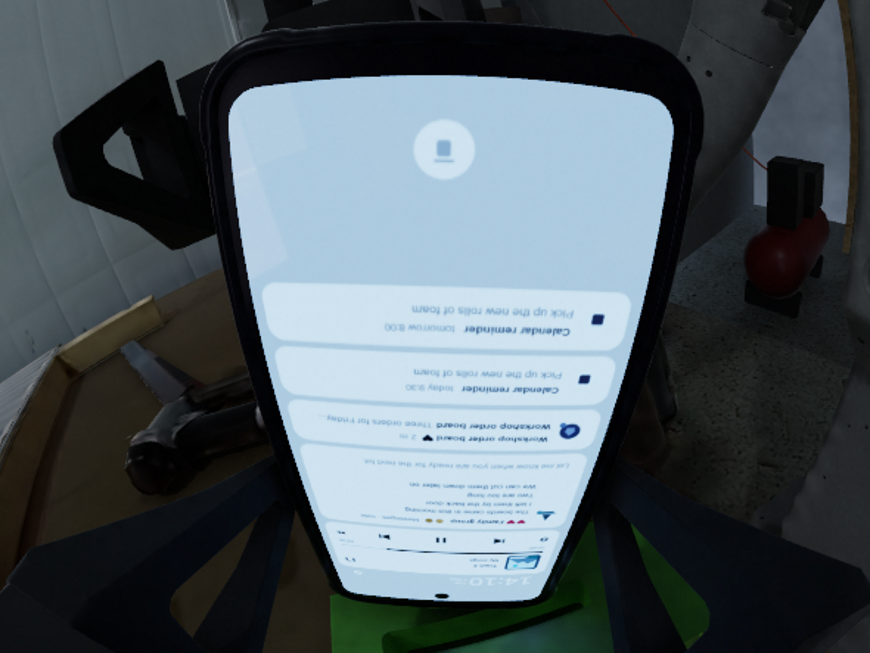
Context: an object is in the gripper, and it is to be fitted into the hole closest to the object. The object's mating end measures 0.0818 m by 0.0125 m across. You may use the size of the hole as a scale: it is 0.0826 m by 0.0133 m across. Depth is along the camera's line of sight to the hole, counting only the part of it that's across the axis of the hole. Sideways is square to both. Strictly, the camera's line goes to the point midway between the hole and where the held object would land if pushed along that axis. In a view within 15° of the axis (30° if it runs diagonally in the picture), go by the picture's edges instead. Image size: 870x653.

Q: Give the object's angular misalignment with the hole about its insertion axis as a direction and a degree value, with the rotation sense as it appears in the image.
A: clockwise 12.6 deg
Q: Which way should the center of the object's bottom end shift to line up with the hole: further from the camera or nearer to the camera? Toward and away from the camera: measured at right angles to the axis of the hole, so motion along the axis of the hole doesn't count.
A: nearer
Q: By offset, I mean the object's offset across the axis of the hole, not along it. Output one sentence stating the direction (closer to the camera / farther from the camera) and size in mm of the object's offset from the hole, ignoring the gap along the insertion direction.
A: The object is 16 mm farther from the camera.
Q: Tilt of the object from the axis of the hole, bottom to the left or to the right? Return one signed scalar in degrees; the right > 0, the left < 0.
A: -13.0
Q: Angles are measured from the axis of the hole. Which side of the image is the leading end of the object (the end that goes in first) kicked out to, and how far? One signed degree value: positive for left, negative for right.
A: 13.0°
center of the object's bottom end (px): (442, 597)
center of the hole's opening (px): (484, 625)
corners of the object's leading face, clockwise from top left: (357, 577), (529, 584), (531, 609), (352, 602)
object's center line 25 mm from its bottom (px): (442, 570)
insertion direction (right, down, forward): [0.24, 0.86, 0.44]
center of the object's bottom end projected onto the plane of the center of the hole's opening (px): (448, 606)
